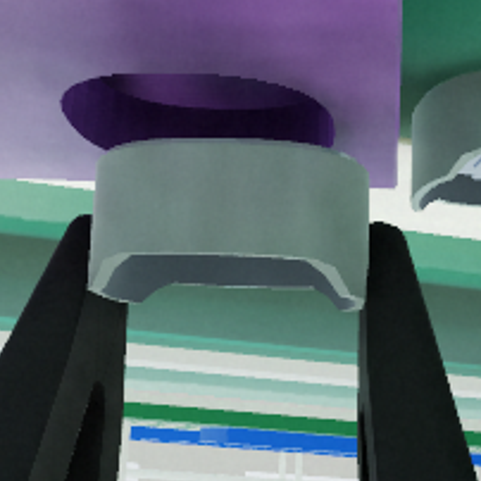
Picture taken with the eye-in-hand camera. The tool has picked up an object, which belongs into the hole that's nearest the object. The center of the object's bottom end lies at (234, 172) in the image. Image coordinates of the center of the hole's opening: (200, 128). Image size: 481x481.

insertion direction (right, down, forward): [0.07, -0.96, 0.28]
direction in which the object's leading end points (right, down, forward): [0.05, -0.97, 0.22]
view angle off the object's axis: 78 deg
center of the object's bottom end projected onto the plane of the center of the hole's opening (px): (238, 124)

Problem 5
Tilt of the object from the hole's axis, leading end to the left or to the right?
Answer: left

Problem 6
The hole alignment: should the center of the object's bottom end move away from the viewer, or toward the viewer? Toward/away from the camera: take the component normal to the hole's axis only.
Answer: away

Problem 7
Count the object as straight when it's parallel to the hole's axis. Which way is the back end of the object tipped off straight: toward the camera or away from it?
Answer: The back end is tipped away from the camera.

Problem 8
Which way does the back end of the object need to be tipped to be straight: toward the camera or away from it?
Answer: The back end needs to be tipped toward the camera.
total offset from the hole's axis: 4.1 mm
